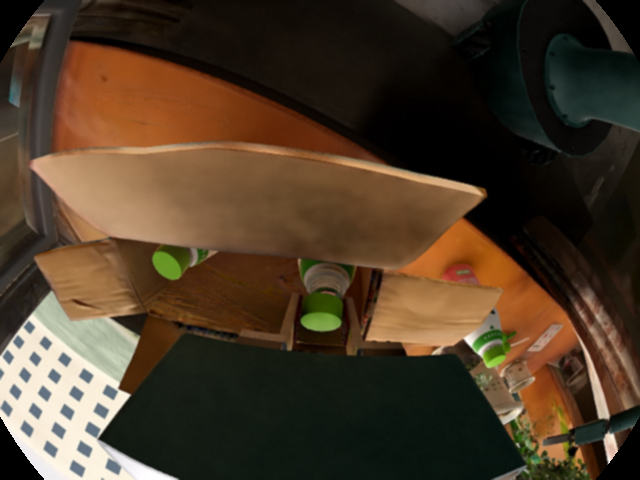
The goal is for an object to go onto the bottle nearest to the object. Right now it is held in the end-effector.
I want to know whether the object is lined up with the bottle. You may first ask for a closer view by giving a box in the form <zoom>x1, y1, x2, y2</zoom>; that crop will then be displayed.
<zoom>280, 260, 380, 360</zoom>
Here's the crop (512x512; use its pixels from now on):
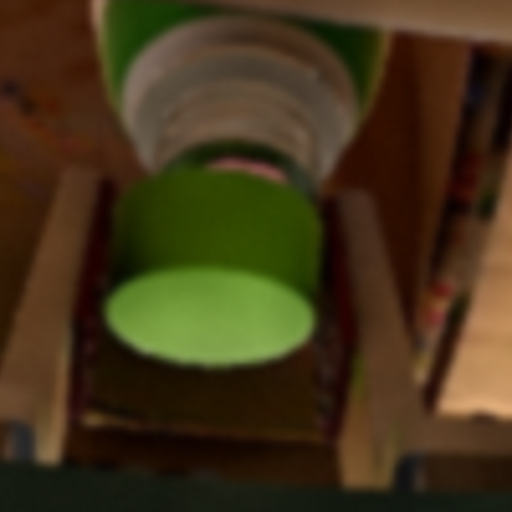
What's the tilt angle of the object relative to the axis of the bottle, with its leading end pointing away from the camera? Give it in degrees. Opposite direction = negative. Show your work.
Leading end at (215, 226)
10 mm back along its center line: (212, 283)
If it were straight, that would be at (211, 275)
The difference has a component of 8.9 px away from the camera
At about 4.5 px/mm, that's 8.9 / 4.5 = 2.0 mm
Its rear end leans asin(2.0 / 10) = 12° that way, so its leading end points toward the camera
Answer: -12
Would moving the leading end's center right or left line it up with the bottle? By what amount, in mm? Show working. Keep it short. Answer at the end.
Leading end at (215, 226), bottle at (234, 200)
Gap along the axis ≈ 5.5 mm
Pushed straight on, it lands at (216, 200)
Its miss has a component of 17.7 px left
Scale that way ≈ 6.55 px/mm
Offset = 17.7 / 6.55 = 2.7 mm
Answer: Right, 2.7 mm
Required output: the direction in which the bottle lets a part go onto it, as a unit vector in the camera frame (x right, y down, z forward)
[0.05, -0.52, 0.85]
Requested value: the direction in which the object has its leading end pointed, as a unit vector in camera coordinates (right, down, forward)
[0.05, -0.68, 0.73]
